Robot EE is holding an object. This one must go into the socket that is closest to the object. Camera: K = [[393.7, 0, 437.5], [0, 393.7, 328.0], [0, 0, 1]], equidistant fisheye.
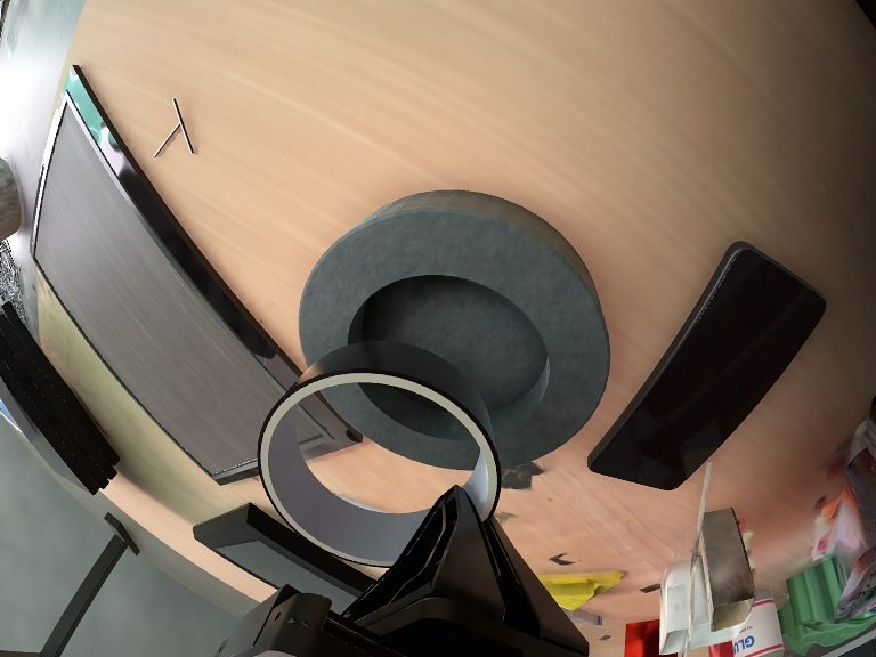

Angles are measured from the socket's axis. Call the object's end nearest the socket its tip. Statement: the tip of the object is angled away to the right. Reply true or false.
false
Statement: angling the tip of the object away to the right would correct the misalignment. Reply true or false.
true
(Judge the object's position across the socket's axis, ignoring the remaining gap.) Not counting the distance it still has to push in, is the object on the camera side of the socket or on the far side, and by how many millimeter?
On the far side, 23.5 mm.
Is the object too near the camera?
No
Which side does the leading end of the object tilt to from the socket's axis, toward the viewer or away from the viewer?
Away
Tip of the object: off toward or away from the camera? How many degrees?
Away, 21°
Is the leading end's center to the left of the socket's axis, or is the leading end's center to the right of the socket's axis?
Left
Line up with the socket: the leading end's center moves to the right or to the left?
Right
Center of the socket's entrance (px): [443, 370]
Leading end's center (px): [385, 442]
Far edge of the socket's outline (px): [417, 432]
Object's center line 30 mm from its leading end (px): [374, 486]
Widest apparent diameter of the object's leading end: 208 px
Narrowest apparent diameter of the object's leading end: 176 px
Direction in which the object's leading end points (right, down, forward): [0.02, -0.24, 0.97]
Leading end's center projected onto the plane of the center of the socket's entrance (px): [404, 397]
